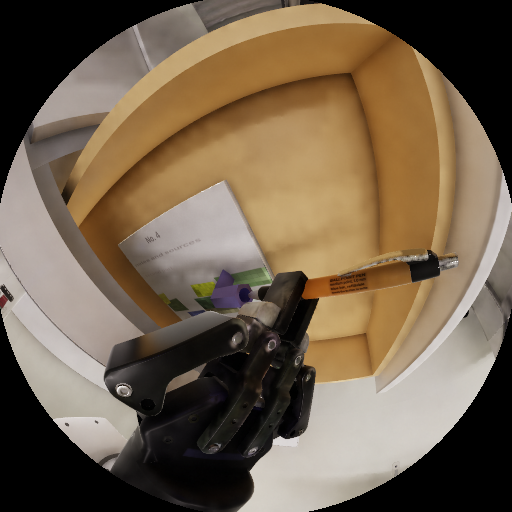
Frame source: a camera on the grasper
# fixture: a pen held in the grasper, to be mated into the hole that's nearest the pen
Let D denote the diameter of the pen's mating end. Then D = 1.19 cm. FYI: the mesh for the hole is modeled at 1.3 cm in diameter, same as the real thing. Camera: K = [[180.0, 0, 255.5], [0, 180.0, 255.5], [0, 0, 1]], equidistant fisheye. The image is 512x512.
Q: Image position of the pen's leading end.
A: (249,295)
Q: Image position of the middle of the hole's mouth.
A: (245,295)
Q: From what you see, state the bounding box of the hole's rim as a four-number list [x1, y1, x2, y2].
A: [239, 287, 250, 302]
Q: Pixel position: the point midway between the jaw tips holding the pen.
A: (299,283)
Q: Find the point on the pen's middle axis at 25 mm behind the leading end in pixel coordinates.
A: (271,293)
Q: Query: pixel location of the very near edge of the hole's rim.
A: (239,296)
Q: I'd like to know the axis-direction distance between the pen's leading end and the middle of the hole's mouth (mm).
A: 9
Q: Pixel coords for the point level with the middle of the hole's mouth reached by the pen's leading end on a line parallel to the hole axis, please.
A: (242,296)
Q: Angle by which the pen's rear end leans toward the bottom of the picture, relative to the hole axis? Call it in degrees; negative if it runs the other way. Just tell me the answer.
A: +1
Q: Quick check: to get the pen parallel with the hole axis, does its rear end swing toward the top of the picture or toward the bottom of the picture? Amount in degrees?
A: 1° up
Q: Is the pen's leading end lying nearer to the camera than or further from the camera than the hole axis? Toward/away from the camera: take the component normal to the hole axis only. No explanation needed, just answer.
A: Nearer
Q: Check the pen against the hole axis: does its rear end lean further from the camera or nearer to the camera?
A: Nearer
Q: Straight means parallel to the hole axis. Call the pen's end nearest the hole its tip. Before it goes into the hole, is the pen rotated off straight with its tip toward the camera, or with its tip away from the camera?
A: It's rotated with its tip away from the camera.
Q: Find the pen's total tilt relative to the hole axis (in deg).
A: 4
